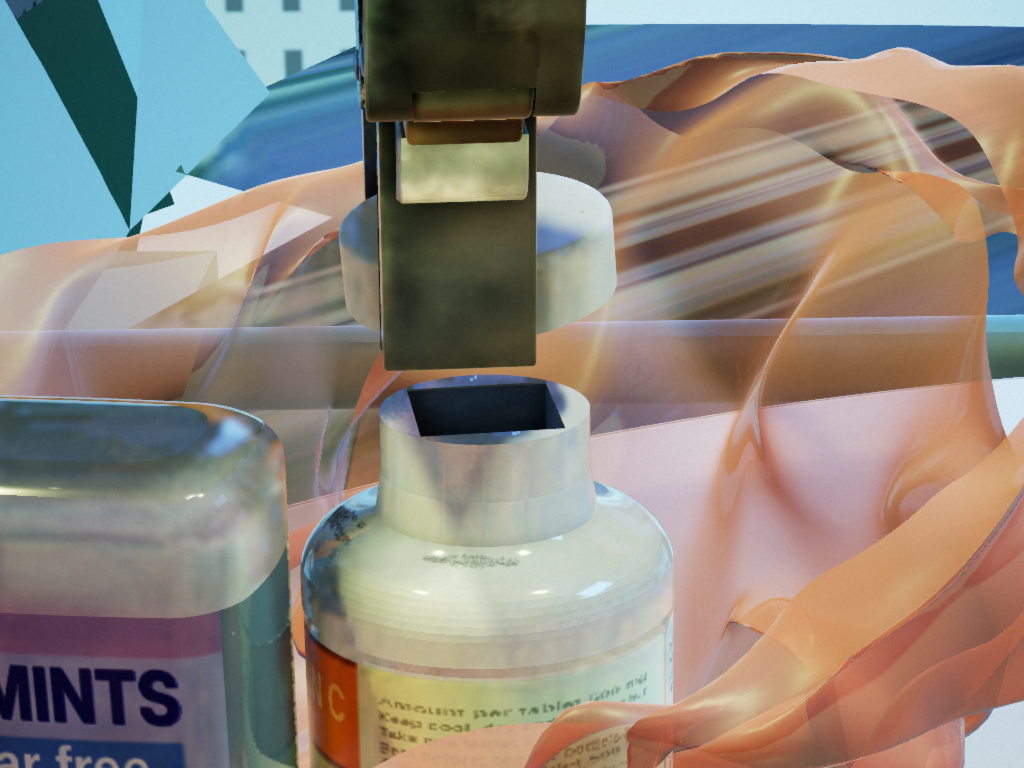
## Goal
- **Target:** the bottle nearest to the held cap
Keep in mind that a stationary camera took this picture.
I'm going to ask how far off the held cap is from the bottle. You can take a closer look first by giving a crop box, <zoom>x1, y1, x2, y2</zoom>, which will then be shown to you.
<zoom>280, 180, 640, 540</zoom>
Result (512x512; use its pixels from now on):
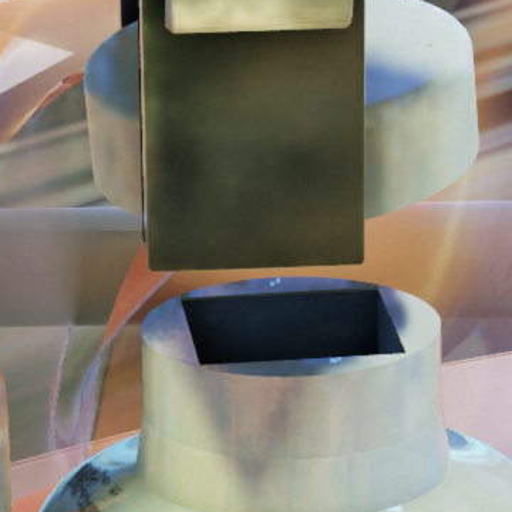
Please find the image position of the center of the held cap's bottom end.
x=286, y=155
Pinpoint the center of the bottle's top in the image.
x=291, y=324
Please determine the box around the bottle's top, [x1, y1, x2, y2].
[139, 276, 442, 377]
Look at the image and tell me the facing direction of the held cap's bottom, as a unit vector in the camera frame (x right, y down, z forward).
[0.08, 0.91, 0.41]
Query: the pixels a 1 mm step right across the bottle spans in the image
9.7
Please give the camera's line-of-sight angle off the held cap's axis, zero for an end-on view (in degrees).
68°
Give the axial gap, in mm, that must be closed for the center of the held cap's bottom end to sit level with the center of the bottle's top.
18 mm
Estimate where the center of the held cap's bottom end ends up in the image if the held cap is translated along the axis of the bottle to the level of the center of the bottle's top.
x=289, y=325
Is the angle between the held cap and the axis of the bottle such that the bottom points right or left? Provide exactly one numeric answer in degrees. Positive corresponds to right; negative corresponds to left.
4
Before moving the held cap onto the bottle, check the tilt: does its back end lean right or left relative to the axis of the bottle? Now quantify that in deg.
Left, 4°
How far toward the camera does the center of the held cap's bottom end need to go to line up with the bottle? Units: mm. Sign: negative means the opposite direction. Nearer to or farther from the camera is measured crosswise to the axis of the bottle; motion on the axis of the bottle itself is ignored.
0
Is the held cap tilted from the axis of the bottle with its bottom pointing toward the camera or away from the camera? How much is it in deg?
Away, 5°
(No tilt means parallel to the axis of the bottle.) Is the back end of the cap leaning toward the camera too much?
Yes
